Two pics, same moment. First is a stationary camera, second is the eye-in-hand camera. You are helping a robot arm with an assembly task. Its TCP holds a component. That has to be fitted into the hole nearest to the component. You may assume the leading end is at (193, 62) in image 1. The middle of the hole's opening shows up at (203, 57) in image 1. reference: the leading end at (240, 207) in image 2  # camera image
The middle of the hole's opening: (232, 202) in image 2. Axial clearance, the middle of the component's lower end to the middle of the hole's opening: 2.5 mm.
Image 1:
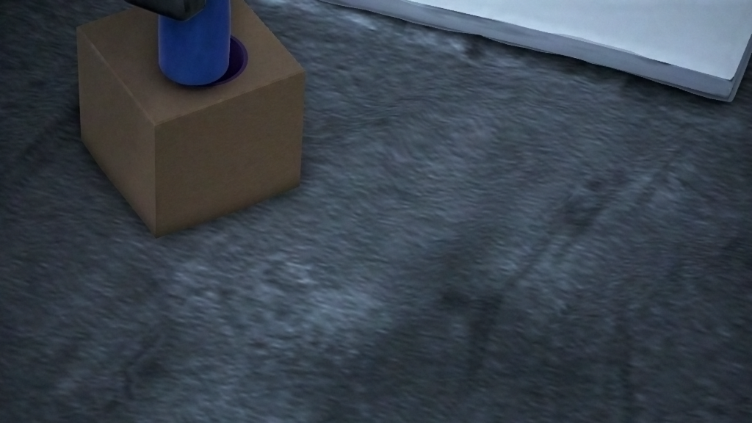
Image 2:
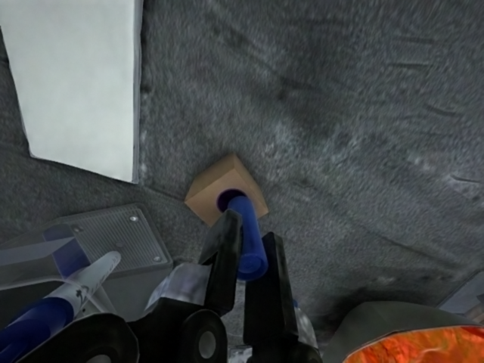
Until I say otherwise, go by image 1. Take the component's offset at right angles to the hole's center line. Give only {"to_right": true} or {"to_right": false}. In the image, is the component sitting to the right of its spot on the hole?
{"to_right": false}
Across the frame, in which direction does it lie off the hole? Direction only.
left
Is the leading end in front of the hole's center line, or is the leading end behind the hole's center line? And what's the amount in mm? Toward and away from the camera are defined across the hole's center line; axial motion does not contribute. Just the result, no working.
in front, 5 mm
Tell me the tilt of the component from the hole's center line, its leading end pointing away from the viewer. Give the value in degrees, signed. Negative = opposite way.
+1
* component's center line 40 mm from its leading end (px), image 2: (247, 258)
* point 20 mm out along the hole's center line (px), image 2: (233, 222)
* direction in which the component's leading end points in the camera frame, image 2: [-0.09, -0.41, 0.91]
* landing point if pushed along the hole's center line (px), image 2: (240, 204)
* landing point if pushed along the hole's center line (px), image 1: (193, 69)
